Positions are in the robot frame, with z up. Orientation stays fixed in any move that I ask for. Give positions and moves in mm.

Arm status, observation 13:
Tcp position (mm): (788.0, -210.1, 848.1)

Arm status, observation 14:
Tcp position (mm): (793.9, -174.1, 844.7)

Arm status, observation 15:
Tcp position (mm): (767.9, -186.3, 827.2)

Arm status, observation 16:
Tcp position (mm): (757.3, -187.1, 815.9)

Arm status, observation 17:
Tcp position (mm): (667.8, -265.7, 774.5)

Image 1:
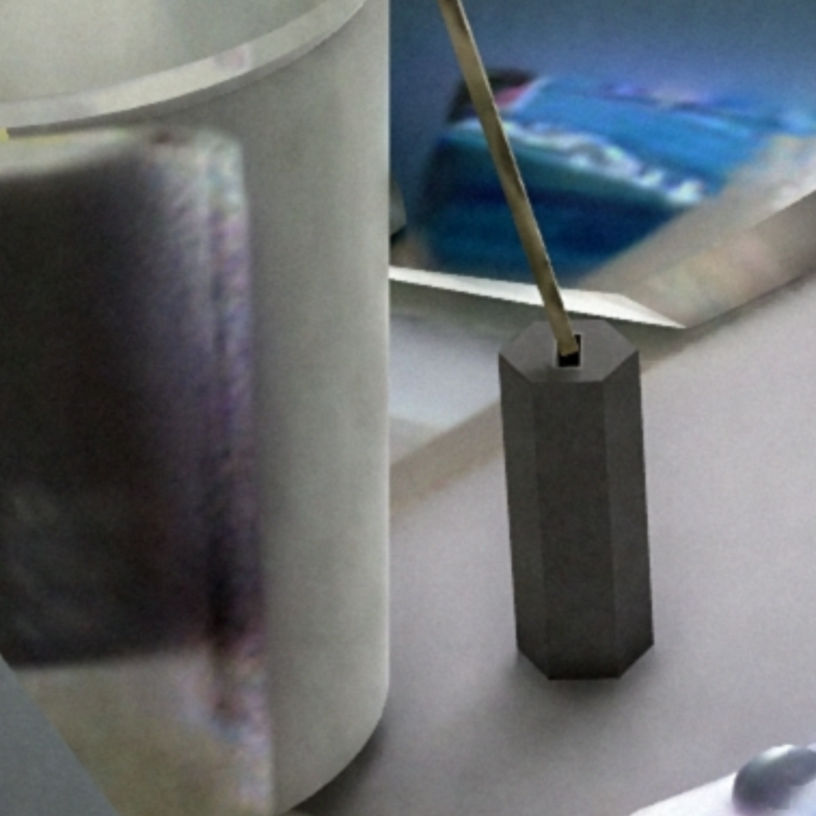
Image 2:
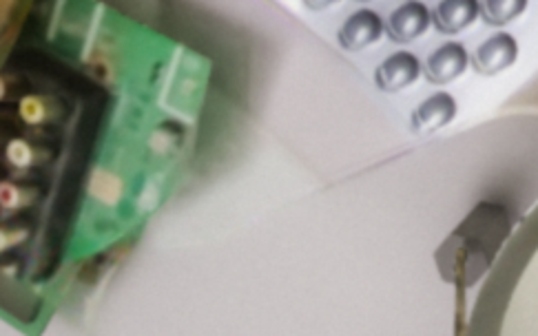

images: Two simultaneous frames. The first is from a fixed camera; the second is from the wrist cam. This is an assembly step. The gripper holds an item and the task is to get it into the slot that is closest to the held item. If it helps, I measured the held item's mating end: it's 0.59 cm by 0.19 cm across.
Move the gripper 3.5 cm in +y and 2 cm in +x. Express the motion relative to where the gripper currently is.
(20.0, 35.0, 0.0)
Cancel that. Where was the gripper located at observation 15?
(767.9, -186.3, 827.2)
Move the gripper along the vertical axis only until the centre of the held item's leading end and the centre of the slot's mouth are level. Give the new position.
(667.8, -265.7, 772.8)
